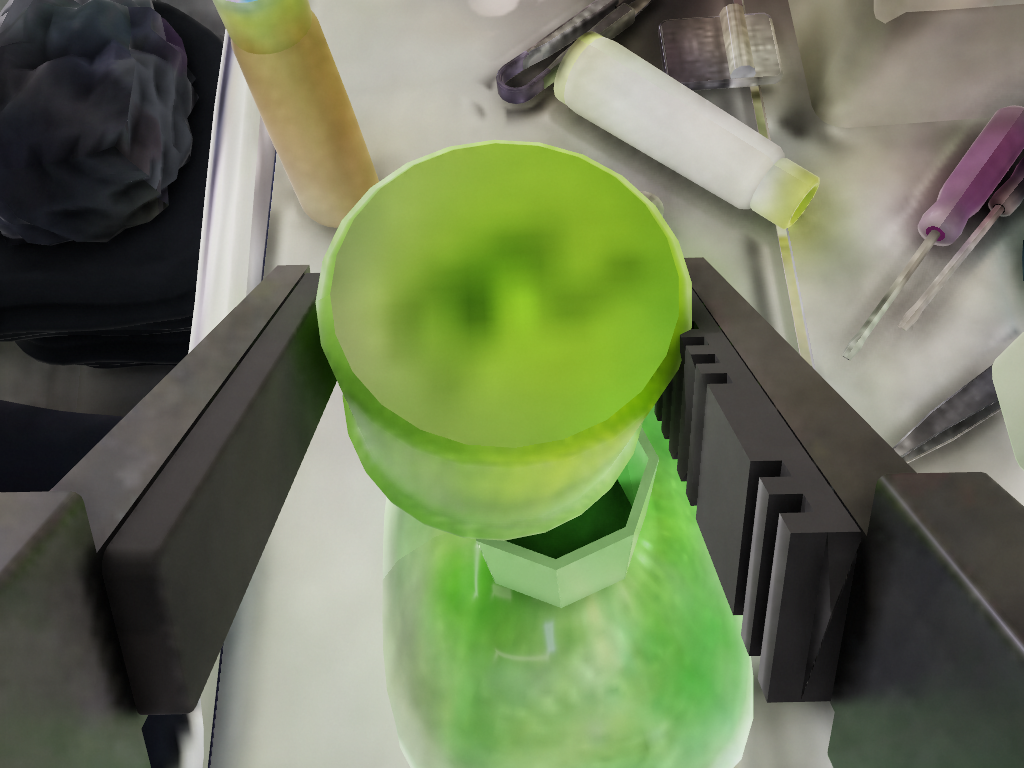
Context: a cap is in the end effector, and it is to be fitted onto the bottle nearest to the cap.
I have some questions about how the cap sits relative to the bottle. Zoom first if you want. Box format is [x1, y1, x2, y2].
[210, 150, 710, 650]
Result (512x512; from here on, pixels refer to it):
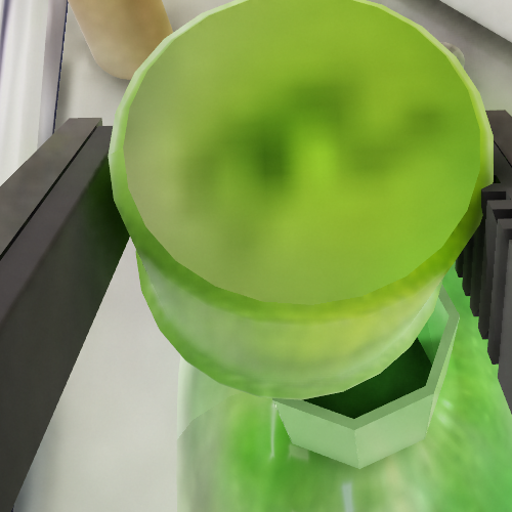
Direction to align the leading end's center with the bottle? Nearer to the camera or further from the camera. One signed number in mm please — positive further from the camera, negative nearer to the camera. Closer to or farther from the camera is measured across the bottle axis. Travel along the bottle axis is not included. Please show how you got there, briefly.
Leading end at [291, 250], bottle at [349, 320]
Gap along the axis ≈ 19.8 mm
Pushed straight on, it lands at [303, 306]
Its miss has a component of 20.6 px further from the camera
Scale that way ≈ 6.63 px/mm
Offset = 20.6 / 6.63 = 3.1 mm
Final answer: -3.1
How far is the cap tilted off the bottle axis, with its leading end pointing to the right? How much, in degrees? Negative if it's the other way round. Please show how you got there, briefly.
Leading end at [291, 250]
30 mm back along its center line: [283, 135]
If it were straight, that would be at [261, 118]
The difference has a component of 18.5 px to the right
At about 11.02 px/mm, that's 18.5 / 11.02 = 1.7 mm
Its rear end leans asin(1.7 / 30) = 3° that way, so its leading end points to the left
Final answer: -3
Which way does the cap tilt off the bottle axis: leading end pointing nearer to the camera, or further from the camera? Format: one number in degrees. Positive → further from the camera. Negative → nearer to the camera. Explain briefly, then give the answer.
If it were straight, the cap would be seen about 24° from end-on
It's seen about 20° from end-on
Its rear end leans 24 - 20 = 4° nearer to the camera, so its leading end points further from the camera
Final answer: 4
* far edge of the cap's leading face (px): [272, 117]
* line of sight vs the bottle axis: 19°
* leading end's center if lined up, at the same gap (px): [345, 266]
